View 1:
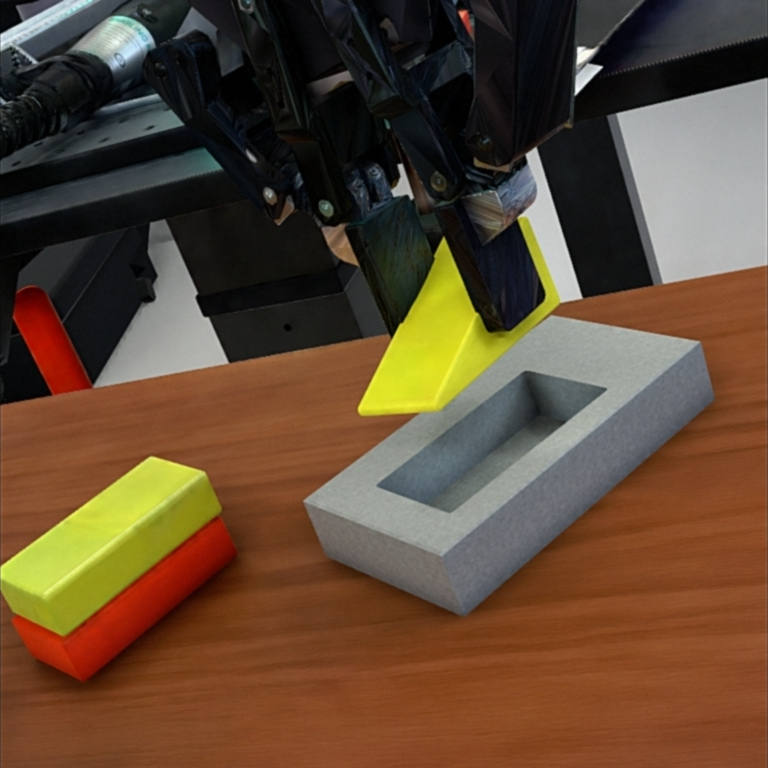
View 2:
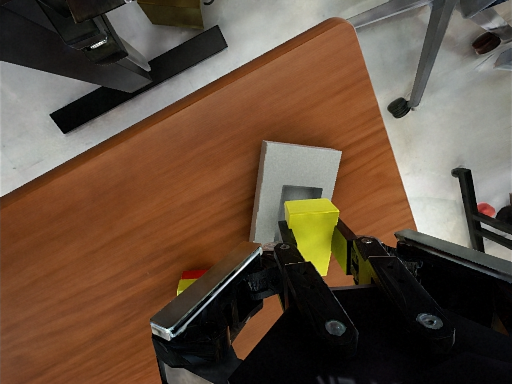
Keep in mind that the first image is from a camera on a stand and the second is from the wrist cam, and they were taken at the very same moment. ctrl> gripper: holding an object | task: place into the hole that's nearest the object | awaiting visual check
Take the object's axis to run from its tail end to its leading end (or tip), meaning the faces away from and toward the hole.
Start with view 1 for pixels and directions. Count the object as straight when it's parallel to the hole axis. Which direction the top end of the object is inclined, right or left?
It is inclined to the left.

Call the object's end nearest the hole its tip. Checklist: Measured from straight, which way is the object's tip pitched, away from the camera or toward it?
The tip is pitched 7° toward the camera.

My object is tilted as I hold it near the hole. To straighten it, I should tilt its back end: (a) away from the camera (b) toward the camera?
b

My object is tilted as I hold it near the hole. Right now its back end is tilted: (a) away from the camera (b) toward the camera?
a

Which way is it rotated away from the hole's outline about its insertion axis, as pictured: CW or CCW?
CCW

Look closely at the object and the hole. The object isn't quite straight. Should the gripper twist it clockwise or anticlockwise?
clockwise
